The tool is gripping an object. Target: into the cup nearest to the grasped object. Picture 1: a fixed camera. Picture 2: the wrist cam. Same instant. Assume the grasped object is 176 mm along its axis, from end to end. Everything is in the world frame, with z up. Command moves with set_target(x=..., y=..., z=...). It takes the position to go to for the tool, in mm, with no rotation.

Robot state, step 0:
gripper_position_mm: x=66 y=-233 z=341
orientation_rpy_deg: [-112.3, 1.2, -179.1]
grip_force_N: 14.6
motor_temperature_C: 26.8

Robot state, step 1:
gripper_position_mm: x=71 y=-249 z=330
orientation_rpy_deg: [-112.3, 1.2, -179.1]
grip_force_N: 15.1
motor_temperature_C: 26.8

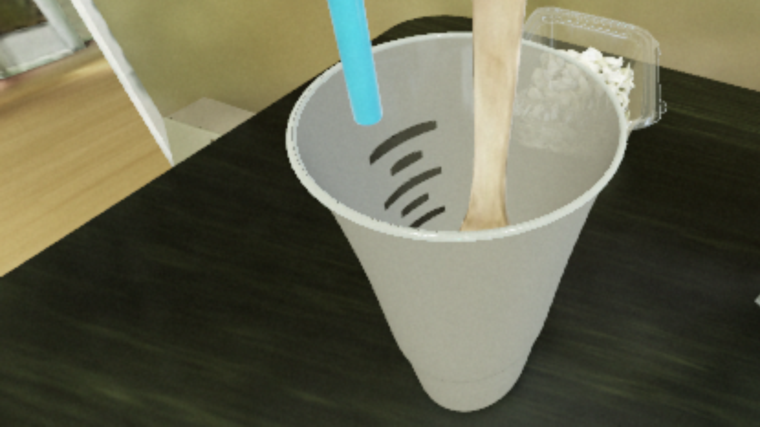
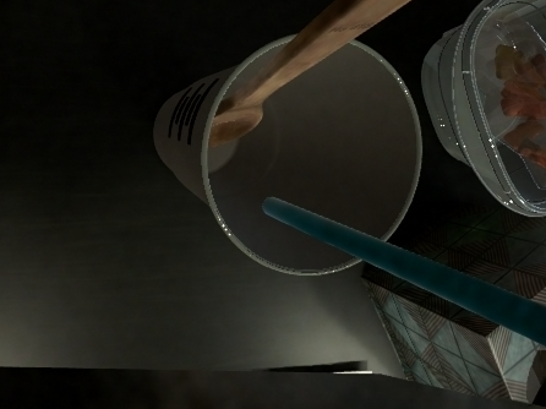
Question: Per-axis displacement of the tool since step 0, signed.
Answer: x=5 y=-16 z=-11

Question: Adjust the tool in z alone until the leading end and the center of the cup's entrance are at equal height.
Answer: set_target(x=71, y=-249, z=328)

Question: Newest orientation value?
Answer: [-112.3, 1.2, -179.1]
